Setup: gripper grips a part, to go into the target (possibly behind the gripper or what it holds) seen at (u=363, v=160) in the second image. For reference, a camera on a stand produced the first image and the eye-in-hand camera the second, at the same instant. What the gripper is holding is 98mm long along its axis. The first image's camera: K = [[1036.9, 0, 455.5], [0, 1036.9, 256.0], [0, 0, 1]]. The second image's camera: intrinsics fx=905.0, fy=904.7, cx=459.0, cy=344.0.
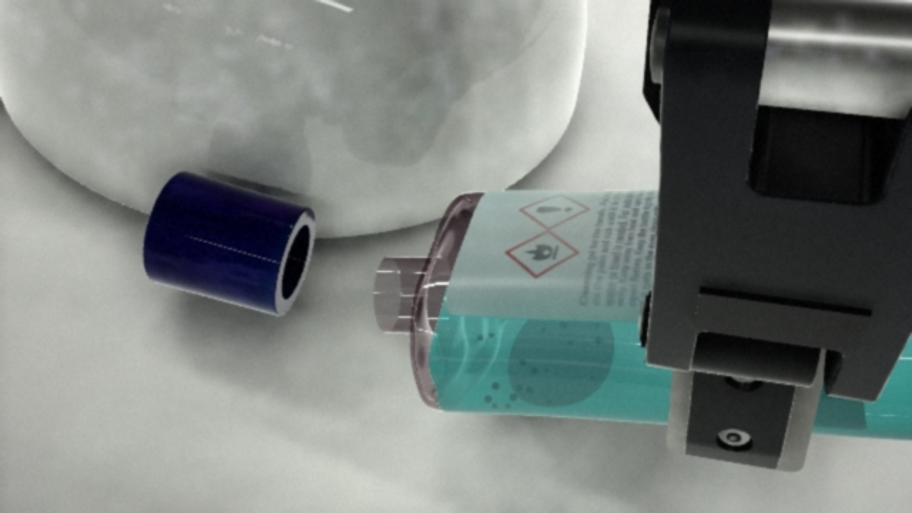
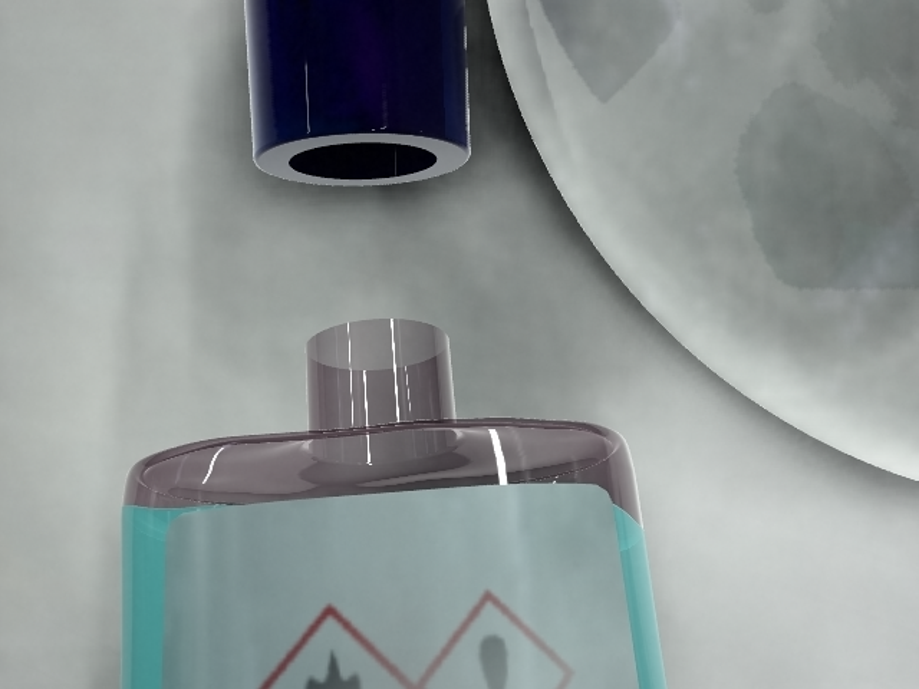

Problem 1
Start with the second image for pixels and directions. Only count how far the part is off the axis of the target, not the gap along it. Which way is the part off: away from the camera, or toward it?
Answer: away
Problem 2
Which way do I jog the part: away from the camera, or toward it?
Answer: toward
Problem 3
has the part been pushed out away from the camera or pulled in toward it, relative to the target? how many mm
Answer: pushed out away from the camera, 2.6 mm
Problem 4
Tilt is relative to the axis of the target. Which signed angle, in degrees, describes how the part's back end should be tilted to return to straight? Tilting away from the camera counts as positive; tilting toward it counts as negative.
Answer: +17°
